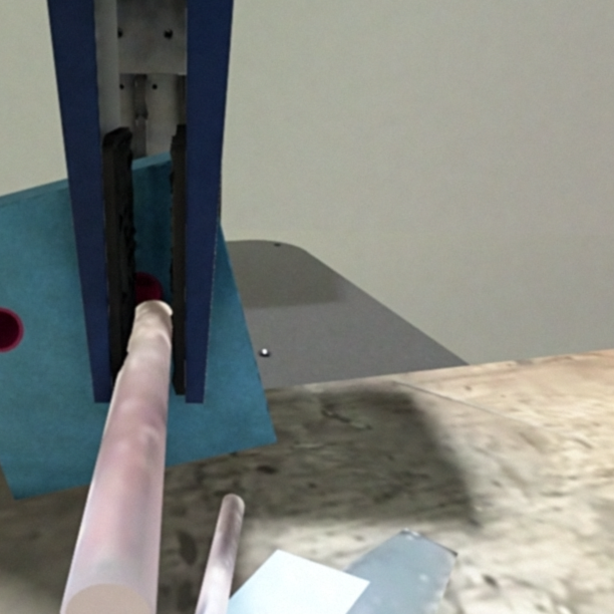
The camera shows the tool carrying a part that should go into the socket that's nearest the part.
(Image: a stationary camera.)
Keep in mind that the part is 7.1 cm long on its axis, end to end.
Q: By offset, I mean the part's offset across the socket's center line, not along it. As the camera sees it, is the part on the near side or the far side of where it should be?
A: the far side

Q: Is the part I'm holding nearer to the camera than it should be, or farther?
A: It's farther than it should be.

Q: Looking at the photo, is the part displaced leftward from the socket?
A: No
